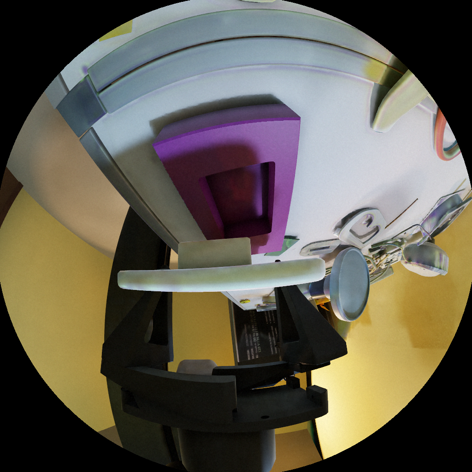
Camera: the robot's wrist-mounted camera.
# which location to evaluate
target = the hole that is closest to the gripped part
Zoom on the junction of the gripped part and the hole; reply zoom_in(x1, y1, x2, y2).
zoom_in(140, 80, 370, 310)
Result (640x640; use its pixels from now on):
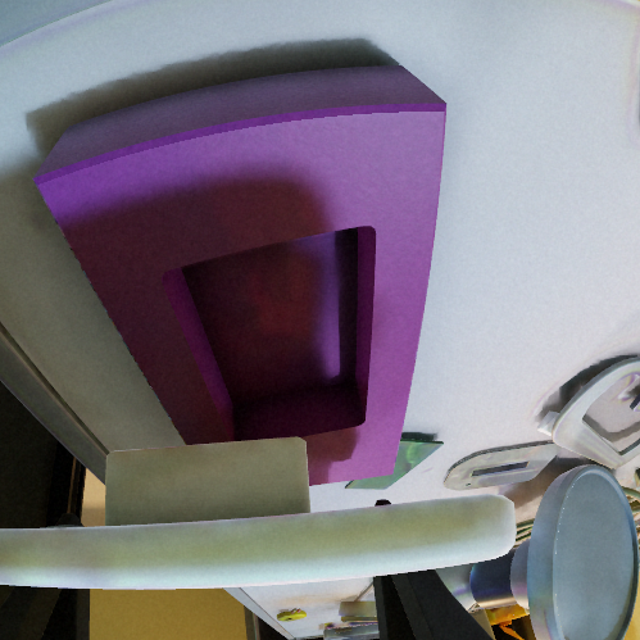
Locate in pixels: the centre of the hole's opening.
[287, 365]
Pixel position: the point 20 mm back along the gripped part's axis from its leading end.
[224, 566]
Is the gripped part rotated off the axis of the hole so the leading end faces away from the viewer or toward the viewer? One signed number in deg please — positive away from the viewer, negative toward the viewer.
-12.4
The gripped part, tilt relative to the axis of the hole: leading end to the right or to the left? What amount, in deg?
Right, 0.4°
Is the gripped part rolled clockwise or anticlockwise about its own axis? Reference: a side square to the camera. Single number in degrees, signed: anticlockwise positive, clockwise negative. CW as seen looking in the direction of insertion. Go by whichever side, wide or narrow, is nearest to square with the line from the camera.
6.1
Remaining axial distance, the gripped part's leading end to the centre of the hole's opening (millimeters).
16 mm
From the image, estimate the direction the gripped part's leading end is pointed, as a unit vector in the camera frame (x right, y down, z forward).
[-0.06, -0.95, 0.31]
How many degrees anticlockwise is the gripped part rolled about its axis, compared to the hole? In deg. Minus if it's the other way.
-6.8
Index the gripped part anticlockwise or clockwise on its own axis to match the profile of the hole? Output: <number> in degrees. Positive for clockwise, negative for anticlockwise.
-6.8
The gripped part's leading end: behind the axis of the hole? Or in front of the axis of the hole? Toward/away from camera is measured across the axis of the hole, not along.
Behind
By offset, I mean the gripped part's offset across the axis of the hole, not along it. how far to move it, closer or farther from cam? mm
closer, 18 mm
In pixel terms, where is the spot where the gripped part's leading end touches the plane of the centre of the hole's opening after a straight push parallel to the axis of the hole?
[218, 417]
